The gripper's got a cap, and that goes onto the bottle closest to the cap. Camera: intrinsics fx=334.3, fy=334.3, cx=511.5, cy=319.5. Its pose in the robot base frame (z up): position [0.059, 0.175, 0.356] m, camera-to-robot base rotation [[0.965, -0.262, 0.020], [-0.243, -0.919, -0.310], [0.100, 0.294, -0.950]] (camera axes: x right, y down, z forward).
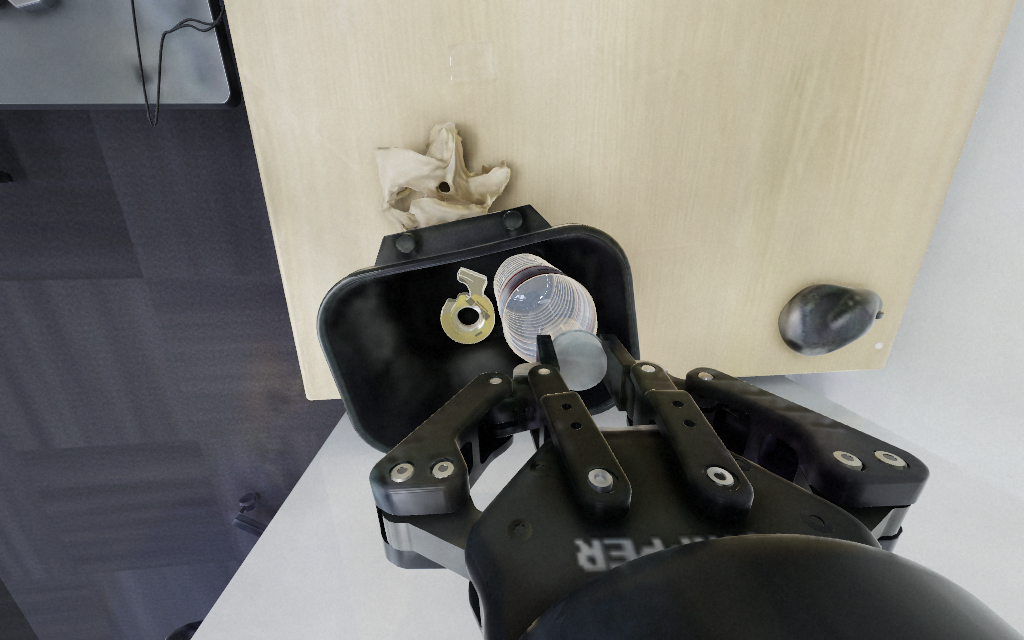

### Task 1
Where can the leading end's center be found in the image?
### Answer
(575, 355)
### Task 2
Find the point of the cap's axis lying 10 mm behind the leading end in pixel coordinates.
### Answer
(578, 365)
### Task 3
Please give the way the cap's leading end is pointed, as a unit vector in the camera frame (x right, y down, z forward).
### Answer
[0.00, -0.36, 0.93]
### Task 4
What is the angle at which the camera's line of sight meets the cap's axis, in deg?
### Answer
29
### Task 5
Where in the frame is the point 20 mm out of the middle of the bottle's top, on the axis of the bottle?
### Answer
(579, 363)
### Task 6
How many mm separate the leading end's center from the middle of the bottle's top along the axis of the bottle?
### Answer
12 mm
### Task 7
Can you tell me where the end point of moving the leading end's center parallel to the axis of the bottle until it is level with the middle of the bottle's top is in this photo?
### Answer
(569, 346)
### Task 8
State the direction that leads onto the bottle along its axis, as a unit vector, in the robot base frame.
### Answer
[0.00, 0.00, -1.00]
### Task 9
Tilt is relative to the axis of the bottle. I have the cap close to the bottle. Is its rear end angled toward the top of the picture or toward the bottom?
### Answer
Bottom
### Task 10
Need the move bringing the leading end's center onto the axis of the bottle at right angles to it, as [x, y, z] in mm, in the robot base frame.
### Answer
[-0.6, -0.3, 0.0]
